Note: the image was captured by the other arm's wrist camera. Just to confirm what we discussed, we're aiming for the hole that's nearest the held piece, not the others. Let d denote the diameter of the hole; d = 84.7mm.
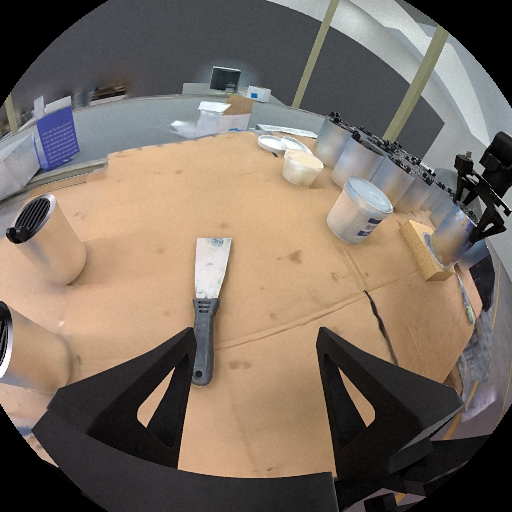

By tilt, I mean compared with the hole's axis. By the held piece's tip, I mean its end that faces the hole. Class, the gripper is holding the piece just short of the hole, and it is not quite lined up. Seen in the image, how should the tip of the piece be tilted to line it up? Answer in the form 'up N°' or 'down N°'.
up 5°
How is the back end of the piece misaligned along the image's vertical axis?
Tilted up
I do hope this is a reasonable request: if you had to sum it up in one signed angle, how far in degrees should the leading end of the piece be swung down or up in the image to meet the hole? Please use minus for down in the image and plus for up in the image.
+5°
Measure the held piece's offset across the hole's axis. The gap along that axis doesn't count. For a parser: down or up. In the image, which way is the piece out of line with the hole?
down
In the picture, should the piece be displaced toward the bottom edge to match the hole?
No
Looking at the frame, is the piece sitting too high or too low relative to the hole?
Too low
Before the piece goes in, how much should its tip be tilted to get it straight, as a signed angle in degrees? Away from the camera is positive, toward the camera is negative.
-7°
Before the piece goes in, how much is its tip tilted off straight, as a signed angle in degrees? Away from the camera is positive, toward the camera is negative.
+7°
